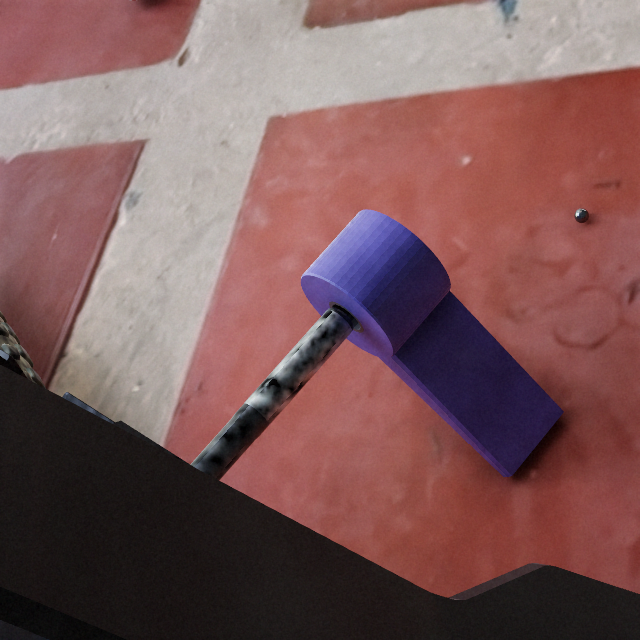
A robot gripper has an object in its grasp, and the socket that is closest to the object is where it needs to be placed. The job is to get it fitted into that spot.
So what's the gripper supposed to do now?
Move the object 1 mm right and 2 mm to the far side. Then guide it straight in.
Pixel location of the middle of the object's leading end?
(343, 316)
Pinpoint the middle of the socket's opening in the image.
(346, 317)
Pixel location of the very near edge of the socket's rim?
(349, 313)
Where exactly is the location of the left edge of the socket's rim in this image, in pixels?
(332, 304)
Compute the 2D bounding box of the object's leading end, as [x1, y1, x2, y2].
[330, 305, 355, 328]
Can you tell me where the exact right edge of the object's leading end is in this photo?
(355, 327)
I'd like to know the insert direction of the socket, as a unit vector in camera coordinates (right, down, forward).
[0.64, -0.72, 0.28]
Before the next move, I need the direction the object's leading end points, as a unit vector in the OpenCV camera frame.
[0.64, -0.71, 0.29]
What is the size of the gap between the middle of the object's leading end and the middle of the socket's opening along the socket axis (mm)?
1
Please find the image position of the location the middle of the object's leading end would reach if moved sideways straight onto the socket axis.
(343, 320)
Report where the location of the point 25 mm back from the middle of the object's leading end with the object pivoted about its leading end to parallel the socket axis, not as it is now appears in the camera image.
(285, 381)
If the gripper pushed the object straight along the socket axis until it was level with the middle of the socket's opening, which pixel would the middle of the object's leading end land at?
(345, 313)
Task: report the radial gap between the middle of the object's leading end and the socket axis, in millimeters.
2
